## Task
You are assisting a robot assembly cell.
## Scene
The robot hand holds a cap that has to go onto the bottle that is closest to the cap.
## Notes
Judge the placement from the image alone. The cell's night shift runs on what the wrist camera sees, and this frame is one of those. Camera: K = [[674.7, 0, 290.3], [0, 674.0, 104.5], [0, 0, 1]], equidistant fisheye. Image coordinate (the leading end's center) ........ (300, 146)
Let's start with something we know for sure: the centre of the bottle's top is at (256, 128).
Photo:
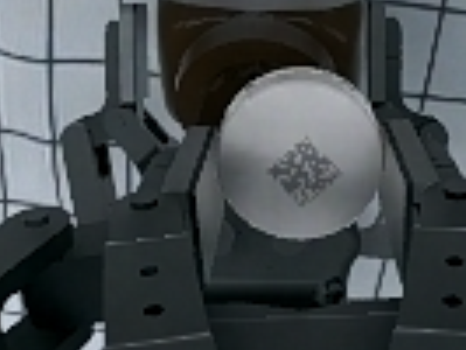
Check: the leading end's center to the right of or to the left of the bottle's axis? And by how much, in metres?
0.011 m right
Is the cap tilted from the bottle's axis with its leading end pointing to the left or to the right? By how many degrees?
2 degrees right
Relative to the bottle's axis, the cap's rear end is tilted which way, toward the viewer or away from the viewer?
Toward
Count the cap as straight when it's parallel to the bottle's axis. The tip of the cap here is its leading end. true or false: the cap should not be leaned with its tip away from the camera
true
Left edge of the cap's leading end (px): (219, 145)
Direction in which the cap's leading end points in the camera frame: [0.01, -0.26, 0.97]
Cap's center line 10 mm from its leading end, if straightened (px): (301, 168)
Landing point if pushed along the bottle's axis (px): (298, 127)
